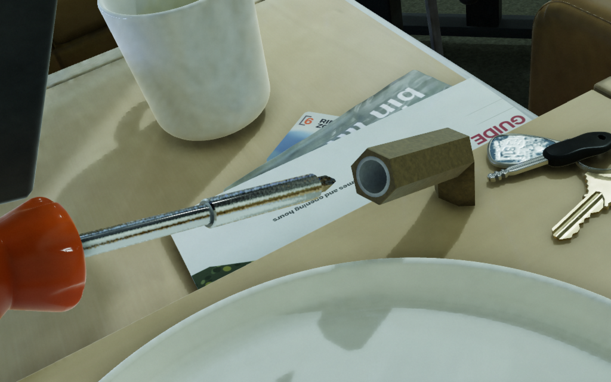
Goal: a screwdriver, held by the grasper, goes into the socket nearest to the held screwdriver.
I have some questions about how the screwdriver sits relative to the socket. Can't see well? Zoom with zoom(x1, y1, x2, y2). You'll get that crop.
zoom(260, 100, 410, 250)
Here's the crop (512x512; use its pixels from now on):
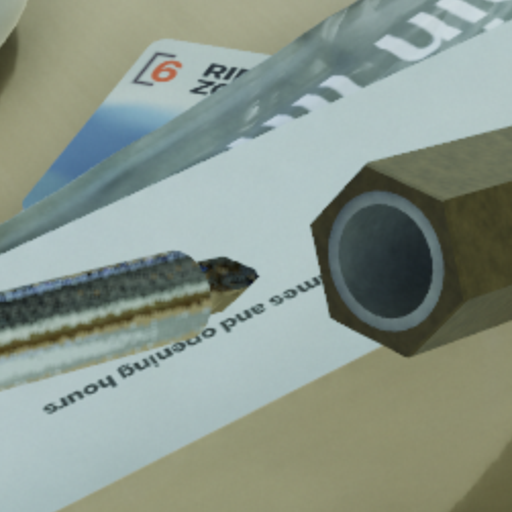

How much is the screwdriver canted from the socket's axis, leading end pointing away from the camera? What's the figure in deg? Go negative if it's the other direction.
-3

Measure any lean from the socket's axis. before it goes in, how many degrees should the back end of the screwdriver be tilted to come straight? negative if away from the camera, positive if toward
+3°

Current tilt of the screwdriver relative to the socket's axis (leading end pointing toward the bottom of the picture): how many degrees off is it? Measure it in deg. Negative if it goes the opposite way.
1

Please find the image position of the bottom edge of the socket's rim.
[401, 317]

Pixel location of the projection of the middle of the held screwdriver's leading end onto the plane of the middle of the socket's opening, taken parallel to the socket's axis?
[348, 247]

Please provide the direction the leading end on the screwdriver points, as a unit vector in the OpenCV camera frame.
[0.72, -0.19, 0.67]

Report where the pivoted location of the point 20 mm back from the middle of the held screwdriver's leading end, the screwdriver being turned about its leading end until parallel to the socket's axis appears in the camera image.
[129, 312]

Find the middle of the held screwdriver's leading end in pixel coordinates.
[255, 275]

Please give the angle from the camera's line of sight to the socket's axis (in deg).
38°

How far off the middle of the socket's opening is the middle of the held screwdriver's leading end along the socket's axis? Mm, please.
16.4 mm

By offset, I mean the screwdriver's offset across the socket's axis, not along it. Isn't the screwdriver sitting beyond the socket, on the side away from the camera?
Yes

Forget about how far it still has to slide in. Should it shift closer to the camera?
Yes

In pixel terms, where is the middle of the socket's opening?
[384, 261]
